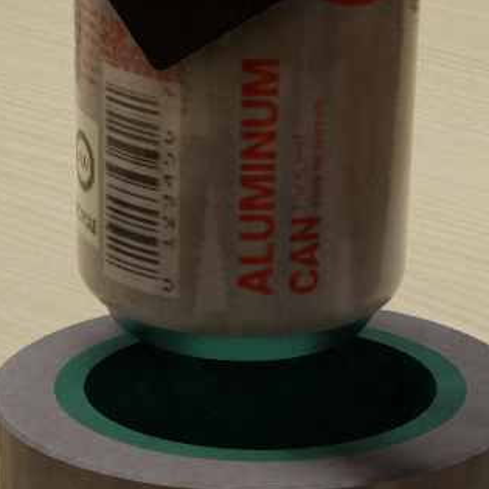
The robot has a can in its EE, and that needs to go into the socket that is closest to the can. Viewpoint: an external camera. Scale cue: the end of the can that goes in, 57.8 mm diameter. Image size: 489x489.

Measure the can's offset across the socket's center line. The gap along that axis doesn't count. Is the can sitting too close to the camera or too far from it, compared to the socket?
Too far
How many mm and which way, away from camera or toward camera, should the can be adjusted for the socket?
16.9 mm toward the camera.
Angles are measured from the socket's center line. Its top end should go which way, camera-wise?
Away from the camera.
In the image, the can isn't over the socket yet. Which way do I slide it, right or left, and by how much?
Right, 3.6 mm
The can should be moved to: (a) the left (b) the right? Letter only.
b
